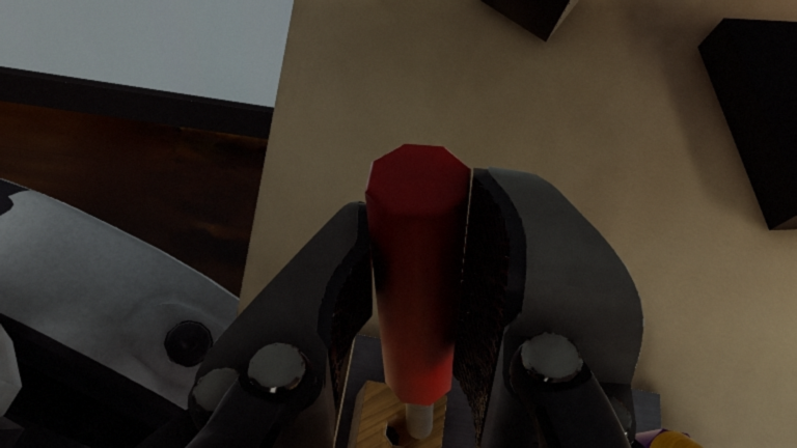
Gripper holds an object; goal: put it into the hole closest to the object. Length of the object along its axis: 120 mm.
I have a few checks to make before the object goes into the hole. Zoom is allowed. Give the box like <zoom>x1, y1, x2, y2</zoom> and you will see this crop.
<zoom>380, 338, 490, 448</zoom>
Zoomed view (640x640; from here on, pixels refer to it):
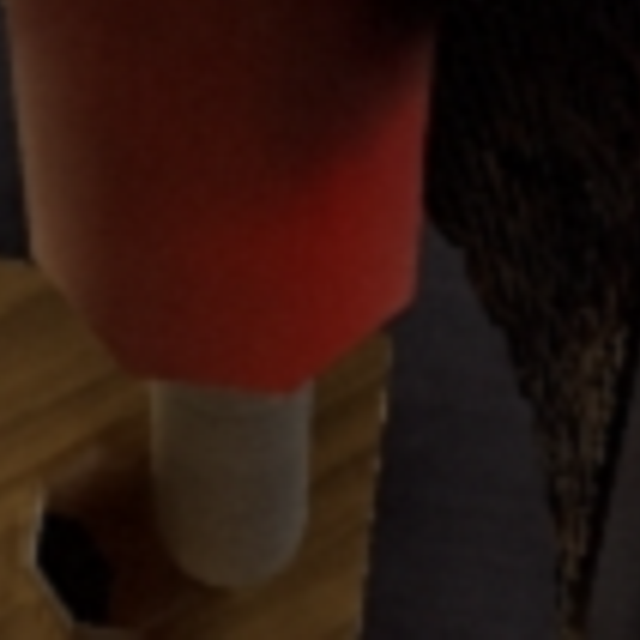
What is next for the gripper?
Swing the object's tail end 11° right and 14° down in the image, pivoting on its leading end. Move the object 0.0036 m left. Then slide it straight in.
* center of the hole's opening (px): (125, 538)
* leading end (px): (231, 517)
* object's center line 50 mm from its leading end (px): (229, 119)
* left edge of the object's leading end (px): (156, 520)
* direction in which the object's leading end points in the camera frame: [0.03, 0.63, 0.78]
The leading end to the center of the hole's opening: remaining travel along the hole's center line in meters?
Can't tell exactly when looking along the axis: about 0.0050 to 0.0280 m. A side view would settle it.
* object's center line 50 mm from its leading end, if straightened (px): (463, 394)
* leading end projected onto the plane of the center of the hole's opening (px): (184, 541)
